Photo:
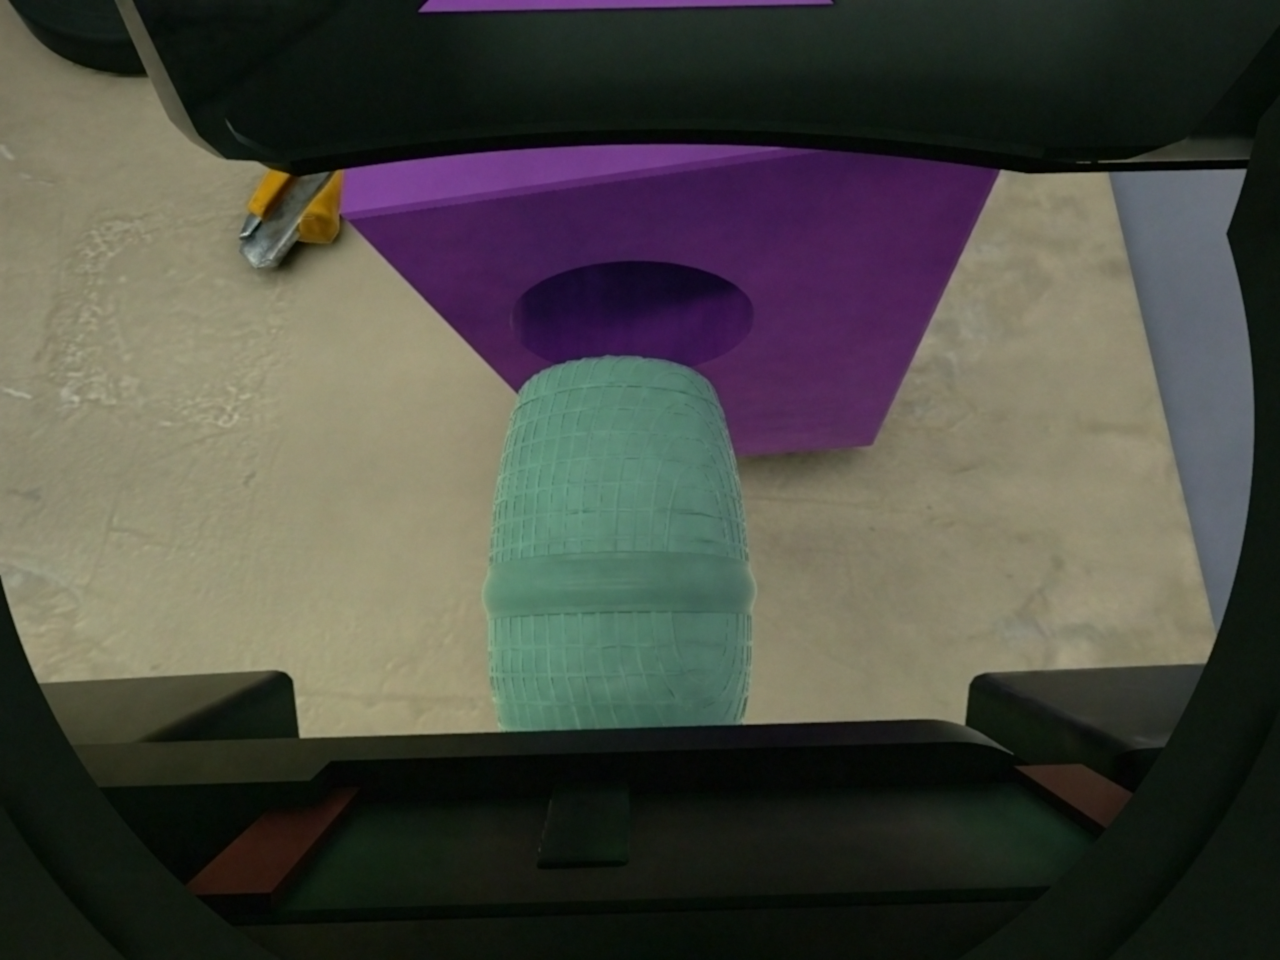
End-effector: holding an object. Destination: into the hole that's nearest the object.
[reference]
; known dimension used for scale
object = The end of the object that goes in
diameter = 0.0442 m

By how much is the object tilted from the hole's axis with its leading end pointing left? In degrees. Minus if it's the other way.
-0.4

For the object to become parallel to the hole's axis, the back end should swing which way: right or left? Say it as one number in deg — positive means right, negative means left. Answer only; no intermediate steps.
0.4

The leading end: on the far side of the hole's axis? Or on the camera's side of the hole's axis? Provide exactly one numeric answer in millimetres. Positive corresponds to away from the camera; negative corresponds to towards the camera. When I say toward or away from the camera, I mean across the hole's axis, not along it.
-6.3

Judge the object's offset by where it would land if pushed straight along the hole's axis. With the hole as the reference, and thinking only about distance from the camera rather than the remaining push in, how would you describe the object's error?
Closer to the camera than the target

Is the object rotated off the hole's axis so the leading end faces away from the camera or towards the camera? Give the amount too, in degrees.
Towards, 0.7°

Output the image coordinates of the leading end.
(617, 386)

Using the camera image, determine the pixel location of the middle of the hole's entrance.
(632, 327)

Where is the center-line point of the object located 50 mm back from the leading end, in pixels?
(620, 667)

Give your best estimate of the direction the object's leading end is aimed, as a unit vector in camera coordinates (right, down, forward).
[-0.02, -0.97, 0.24]

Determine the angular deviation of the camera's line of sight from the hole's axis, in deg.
63.4°

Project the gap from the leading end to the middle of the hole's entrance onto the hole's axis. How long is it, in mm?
14.9 mm

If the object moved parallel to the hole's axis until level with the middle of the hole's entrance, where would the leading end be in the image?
(616, 312)

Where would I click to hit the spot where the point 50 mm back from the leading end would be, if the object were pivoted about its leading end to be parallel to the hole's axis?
(622, 667)
